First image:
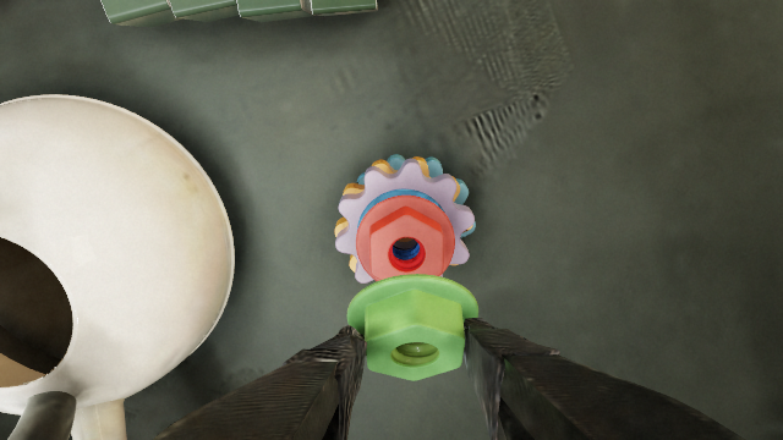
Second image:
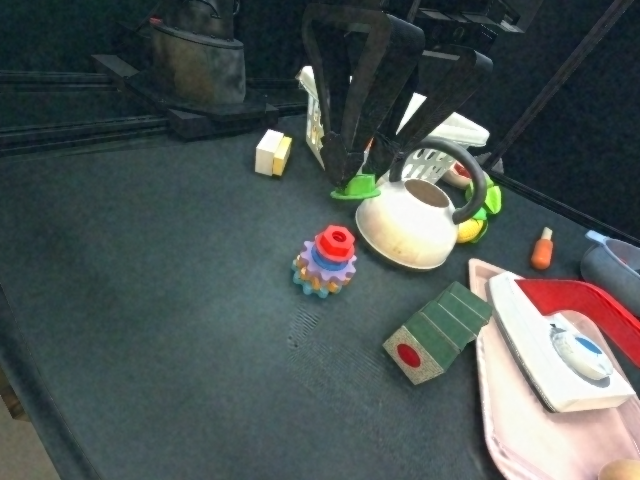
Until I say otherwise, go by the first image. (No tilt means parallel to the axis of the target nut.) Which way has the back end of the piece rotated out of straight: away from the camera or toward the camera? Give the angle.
Away from the camera, 30°

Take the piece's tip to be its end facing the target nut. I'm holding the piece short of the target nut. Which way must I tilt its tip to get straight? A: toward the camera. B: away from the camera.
B

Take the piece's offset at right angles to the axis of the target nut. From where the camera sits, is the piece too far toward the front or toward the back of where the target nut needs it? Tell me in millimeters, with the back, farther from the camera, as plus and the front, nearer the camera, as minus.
+1.8 mm

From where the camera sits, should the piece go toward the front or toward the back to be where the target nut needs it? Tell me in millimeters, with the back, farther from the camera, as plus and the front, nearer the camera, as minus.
-1.8 mm
